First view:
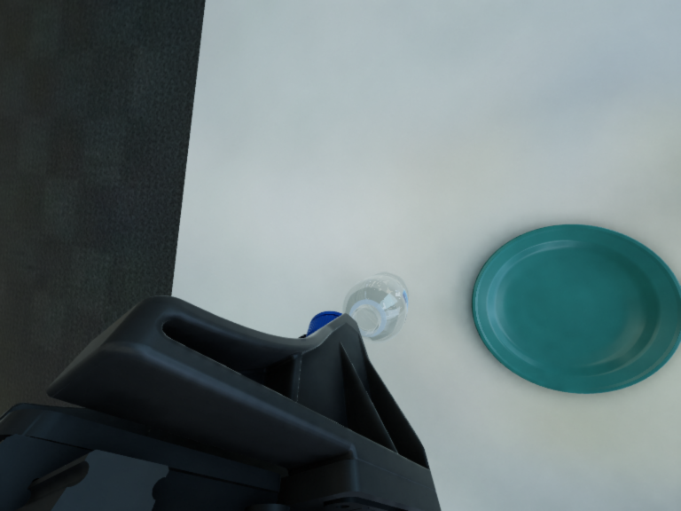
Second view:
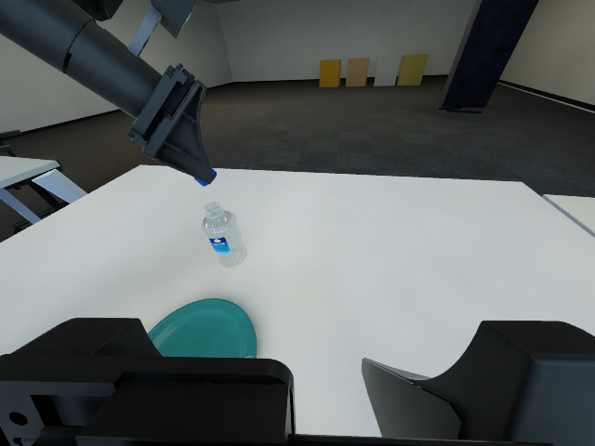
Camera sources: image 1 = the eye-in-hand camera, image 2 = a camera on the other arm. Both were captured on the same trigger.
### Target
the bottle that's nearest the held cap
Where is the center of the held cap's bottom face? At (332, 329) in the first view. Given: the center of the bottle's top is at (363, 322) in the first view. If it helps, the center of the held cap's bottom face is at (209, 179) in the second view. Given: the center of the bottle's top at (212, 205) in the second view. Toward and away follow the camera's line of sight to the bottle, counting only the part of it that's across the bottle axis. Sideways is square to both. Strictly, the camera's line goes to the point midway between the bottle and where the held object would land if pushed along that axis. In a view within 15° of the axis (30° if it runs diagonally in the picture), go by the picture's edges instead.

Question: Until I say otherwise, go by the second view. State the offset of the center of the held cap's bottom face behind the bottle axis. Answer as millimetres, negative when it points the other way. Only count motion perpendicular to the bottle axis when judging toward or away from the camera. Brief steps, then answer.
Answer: The second view: leading end at (209, 179), bottle at (212, 205)
The first view: leading end at (332, 329), bottle at (363, 322)
Let g be the gap along the axis, d the offset away from the second view's camera, and s the offset to the right in the second view
s ≈ 11.5 mm
In the second view it looks 39.2 mm out along the axis: 0.86 g + 0.52 d - 0.01 s = 39.2
In the first view it looks 16.3 mm out along the axis: 0.36 g + 0.85 d - 0.37 s = 16.3
Solving: g = 41.8 mm, d = 6.5 mm
So: 6.5
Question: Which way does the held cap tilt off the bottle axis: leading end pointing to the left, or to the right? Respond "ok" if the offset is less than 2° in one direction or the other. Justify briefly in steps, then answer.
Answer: Leading end at (209, 179)
10 mm back along its center line: (204, 174)
If it were straight, that would be at (207, 173)
The difference has a component of 3.2 px to the left
At about 0.71 px/mm, that's 3.2 / 0.71 = 4.5 mm
Its rear end leans asin(4.5 / 10) = 27° that way, so its leading end points to the right
So: Right
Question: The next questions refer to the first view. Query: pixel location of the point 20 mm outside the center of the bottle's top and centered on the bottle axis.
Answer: (357, 330)
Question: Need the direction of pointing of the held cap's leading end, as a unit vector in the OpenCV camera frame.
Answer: [0.11, -0.43, 0.90]
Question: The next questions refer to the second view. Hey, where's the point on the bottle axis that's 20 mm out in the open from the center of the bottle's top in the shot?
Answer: (207, 195)
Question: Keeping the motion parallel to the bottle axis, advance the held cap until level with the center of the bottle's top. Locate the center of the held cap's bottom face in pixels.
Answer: (218, 201)
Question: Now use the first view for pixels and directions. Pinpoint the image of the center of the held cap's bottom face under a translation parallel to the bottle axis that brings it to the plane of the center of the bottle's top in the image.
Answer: (350, 312)
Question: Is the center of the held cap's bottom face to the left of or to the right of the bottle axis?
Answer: Left
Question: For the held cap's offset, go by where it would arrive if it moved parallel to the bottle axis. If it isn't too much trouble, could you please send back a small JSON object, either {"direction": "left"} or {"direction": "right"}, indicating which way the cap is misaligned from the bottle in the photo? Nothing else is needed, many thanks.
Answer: {"direction": "left"}
